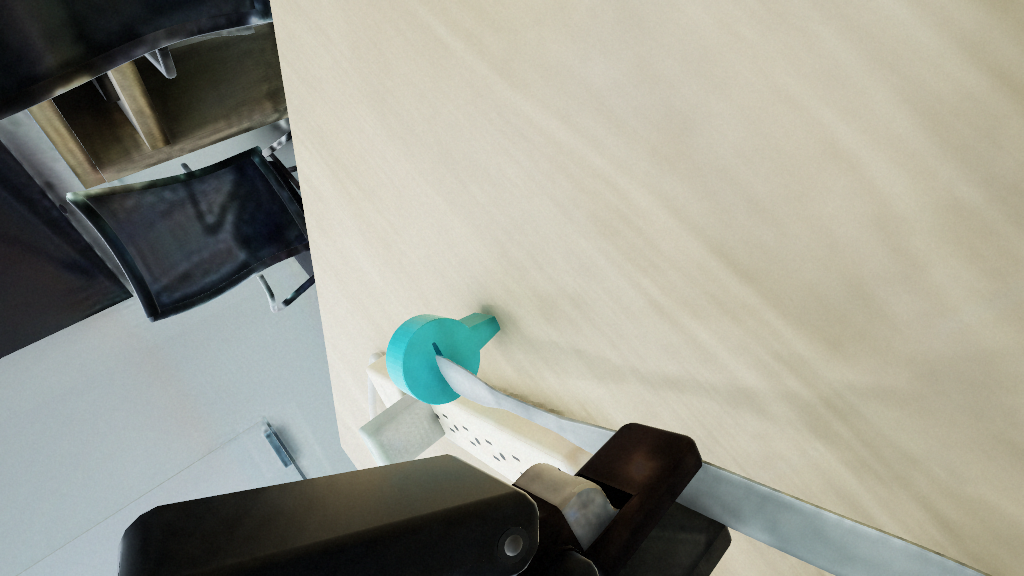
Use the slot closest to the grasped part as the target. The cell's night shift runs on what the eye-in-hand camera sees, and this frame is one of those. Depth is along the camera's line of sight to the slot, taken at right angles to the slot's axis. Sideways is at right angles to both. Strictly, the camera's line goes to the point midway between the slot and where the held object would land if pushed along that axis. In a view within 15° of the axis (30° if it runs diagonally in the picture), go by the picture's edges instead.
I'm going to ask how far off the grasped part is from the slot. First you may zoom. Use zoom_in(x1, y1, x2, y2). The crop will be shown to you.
zoom_in(390, 300, 560, 470)
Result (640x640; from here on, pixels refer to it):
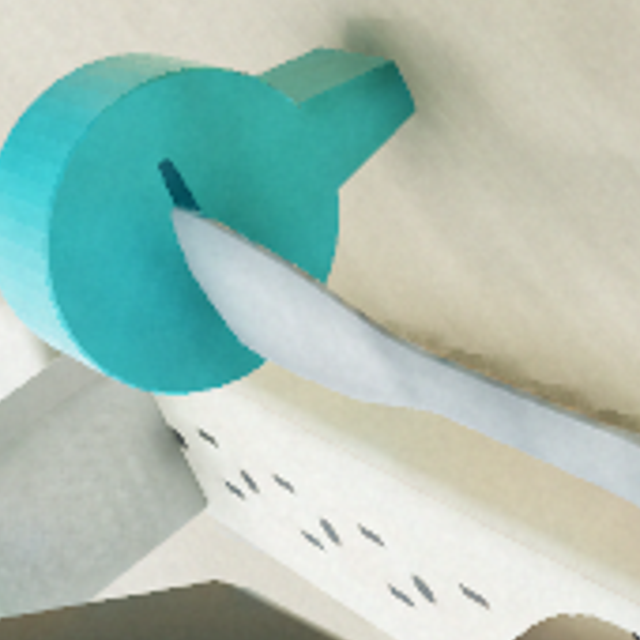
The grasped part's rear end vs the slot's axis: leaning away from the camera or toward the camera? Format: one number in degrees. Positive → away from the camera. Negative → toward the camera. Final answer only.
-4
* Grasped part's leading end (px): (195, 267)
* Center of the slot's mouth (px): (200, 231)
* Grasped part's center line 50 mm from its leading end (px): (374, 344)
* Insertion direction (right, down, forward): [-0.56, -0.05, 0.82]
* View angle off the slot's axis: 29 degrees
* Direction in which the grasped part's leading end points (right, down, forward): [-0.51, -0.03, 0.86]
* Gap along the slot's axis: 3.0 mm
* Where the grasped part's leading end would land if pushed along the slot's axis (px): (185, 263)
